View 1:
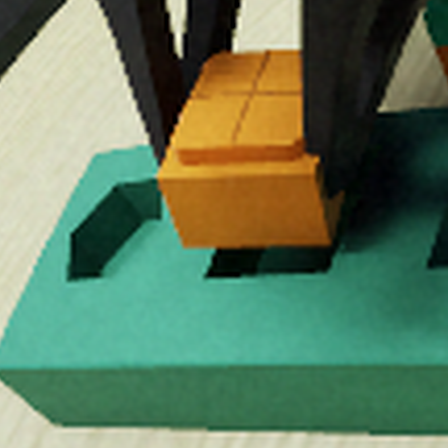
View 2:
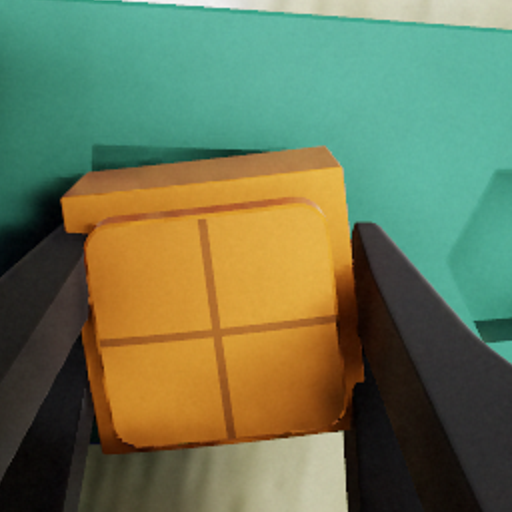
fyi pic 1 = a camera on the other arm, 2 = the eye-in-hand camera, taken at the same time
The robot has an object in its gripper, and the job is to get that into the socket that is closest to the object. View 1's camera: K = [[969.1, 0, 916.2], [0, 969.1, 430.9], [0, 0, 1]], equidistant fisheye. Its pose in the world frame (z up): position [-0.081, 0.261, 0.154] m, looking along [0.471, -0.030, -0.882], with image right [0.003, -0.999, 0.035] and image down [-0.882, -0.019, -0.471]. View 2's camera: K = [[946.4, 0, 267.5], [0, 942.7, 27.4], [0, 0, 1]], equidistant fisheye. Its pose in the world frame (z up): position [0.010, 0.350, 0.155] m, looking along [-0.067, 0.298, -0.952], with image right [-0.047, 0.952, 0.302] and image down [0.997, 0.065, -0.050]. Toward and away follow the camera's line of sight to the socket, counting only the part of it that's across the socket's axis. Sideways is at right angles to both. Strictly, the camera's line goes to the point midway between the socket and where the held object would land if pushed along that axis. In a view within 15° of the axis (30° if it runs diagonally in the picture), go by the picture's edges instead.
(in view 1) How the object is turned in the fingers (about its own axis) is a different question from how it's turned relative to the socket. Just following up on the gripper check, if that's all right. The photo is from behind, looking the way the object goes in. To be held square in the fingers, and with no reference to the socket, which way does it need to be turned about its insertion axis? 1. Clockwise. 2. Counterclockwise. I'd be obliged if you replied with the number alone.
1
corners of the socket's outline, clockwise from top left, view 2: (92, 144), (319, 151), (308, 371), (85, 377)
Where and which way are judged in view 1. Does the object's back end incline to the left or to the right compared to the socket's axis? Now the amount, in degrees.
right, 13°
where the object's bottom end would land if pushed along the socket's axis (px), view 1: (289, 209)
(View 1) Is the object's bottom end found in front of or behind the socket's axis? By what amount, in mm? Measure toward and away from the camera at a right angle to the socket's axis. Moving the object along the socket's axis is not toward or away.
0 mm
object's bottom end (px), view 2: (220, 276)
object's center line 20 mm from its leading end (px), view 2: (217, 321)
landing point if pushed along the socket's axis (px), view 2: (206, 265)
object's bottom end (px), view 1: (273, 185)
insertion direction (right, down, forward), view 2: [-0.30, 0.05, 0.95]
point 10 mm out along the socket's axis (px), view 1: (269, 177)
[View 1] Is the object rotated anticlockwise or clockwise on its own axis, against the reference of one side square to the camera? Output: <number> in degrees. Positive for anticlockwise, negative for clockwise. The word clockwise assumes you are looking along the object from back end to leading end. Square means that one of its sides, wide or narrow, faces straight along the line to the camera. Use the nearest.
-25
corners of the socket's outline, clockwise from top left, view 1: (259, 157), (381, 144), (328, 272), (202, 279)
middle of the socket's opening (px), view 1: (290, 210)
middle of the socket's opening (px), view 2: (204, 264)
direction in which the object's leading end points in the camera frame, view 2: [-0.03, 0.00, 1.00]
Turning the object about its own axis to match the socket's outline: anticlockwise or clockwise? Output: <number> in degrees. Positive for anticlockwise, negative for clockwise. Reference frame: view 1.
-10
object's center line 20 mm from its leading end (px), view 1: (254, 110)
